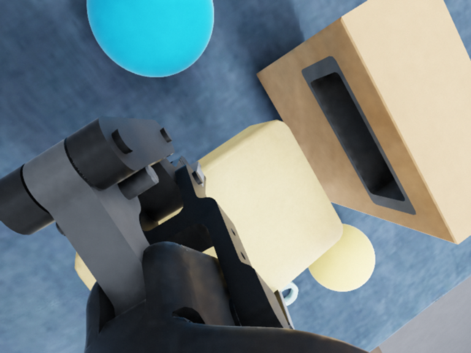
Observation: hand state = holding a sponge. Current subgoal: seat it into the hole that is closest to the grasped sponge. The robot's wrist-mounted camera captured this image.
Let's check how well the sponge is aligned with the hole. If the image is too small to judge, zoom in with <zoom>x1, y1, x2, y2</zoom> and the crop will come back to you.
<zoom>160, 50, 410, 300</zoom>
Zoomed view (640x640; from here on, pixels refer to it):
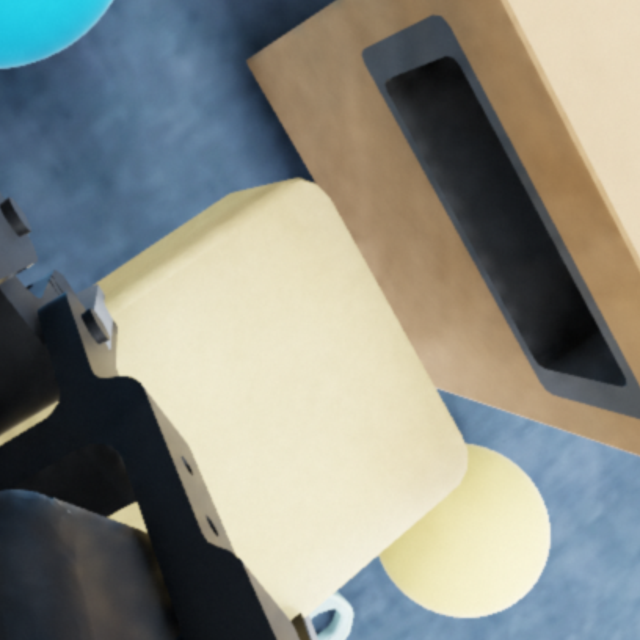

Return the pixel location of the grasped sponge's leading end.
[365, 319]

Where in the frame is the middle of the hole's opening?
[501, 228]

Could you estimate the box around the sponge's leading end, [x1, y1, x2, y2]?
[259, 176, 477, 455]

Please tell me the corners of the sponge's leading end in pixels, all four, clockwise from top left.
[259, 190], [323, 176], [477, 455], [399, 435]

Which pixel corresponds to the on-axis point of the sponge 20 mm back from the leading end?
[290, 375]

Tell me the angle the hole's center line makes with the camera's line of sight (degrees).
65

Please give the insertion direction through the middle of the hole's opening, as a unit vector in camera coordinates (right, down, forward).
[0.83, -0.55, 0.13]

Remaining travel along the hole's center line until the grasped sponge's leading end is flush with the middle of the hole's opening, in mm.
33.8 mm

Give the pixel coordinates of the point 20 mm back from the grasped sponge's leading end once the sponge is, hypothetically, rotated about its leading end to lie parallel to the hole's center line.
[284, 373]

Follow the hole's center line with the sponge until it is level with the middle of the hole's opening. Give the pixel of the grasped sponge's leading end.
[496, 230]

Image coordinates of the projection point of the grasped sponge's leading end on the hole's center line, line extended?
[368, 318]

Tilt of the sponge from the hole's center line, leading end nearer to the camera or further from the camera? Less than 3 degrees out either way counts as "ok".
Further

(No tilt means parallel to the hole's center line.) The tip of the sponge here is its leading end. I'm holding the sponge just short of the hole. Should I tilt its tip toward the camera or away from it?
Toward the camera.

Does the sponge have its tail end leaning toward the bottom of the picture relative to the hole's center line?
Yes

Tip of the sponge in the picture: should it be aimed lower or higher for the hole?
lower

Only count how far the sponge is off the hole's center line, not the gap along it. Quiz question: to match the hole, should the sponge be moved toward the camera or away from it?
Toward it

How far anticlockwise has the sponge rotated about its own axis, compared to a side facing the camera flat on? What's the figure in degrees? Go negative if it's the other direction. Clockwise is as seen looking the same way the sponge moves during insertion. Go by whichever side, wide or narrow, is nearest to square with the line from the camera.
-20

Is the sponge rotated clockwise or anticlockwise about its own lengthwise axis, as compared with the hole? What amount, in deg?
2 degrees clockwise

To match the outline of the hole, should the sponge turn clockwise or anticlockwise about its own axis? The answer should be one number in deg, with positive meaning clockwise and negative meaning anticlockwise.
-2
